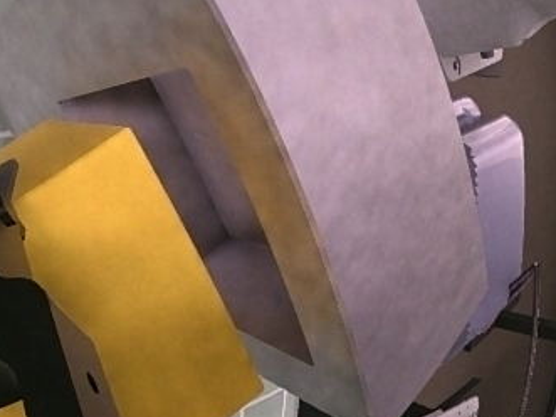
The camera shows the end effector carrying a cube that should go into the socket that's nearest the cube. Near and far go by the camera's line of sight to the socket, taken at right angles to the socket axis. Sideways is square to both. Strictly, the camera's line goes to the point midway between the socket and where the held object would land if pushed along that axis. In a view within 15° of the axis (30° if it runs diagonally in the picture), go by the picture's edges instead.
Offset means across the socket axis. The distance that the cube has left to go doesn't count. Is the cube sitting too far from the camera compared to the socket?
Yes

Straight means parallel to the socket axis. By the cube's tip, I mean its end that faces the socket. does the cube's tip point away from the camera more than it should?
no
